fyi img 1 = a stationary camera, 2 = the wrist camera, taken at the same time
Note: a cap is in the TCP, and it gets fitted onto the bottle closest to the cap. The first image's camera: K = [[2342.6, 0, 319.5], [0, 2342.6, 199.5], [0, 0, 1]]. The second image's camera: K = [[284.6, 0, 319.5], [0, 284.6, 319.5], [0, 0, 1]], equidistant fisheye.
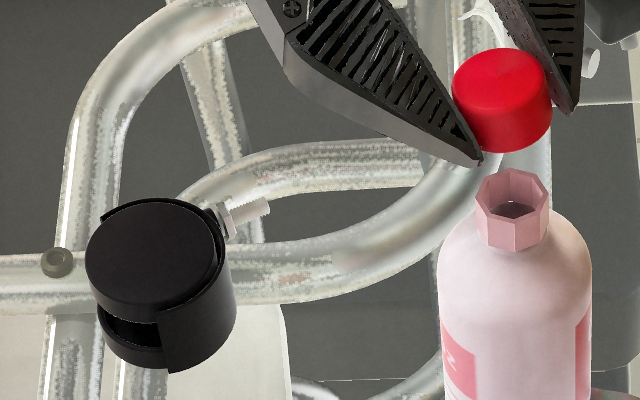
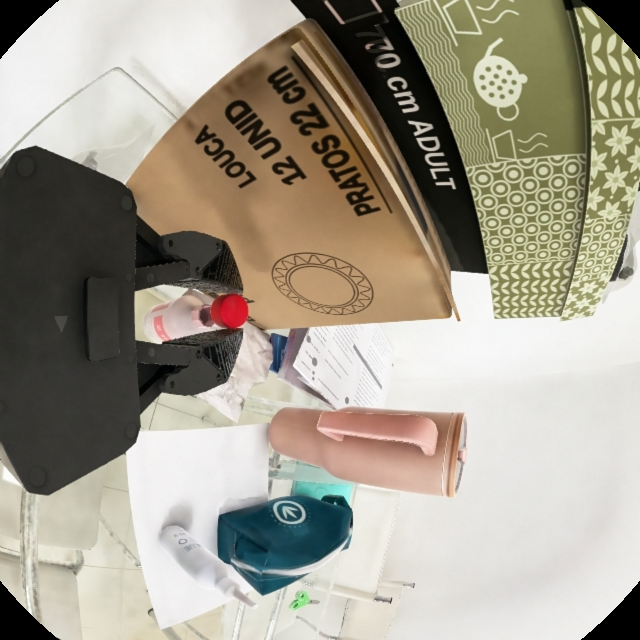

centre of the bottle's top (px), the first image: (512, 195)
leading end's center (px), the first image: (506, 121)
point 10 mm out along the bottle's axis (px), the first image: (511, 170)
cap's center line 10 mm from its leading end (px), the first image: (500, 93)
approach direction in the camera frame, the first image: [0.09, 0.64, 0.76]
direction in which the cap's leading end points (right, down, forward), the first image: [0.20, 0.67, 0.72]
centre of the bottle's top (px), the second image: (208, 315)
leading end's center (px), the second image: (224, 311)
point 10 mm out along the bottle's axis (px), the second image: (214, 314)
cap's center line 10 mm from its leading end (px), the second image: (231, 311)
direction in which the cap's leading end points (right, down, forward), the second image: [-0.76, 0.00, 0.65]
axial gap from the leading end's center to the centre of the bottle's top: 26.0 mm
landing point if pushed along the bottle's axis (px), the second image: (205, 314)
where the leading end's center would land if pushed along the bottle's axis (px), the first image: (508, 188)
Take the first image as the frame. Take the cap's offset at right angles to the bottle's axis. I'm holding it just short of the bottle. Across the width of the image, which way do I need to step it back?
To the right.
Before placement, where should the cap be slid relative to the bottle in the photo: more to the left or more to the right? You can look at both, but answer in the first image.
It should be slid more to the right.
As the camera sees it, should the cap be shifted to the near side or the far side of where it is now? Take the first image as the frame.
the near side
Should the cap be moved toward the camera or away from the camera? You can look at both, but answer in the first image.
toward the camera
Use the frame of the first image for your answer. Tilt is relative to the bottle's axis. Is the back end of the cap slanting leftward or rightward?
It slants leftward.
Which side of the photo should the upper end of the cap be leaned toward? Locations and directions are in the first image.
The right.
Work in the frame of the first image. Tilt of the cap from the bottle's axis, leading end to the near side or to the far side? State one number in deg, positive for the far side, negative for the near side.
-3
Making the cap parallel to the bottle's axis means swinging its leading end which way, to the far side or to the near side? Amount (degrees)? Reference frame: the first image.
3 degrees to the far side
